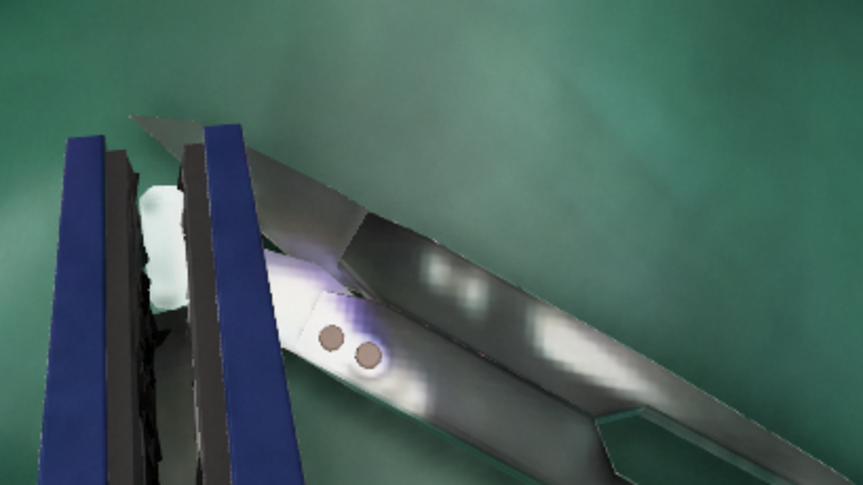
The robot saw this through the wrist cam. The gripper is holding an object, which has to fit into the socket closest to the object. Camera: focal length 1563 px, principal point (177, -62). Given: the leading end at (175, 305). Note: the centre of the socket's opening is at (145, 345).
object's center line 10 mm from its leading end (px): (166, 216)
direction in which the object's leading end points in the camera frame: [0.09, 0.96, 0.27]
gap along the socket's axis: 6.8 mm
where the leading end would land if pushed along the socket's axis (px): (187, 353)

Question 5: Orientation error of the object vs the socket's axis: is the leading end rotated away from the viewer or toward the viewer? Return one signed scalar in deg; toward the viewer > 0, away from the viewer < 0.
+13

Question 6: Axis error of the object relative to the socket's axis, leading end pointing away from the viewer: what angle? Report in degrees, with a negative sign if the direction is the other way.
-13

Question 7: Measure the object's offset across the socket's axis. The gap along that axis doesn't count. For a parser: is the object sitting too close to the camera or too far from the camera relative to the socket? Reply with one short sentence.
It is too close to the camera.

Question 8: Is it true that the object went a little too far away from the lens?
No

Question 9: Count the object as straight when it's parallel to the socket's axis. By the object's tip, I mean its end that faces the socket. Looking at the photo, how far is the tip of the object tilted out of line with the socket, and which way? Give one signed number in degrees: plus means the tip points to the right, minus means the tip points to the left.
-7°

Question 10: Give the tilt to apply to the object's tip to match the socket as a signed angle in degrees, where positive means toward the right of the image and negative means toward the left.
+7°
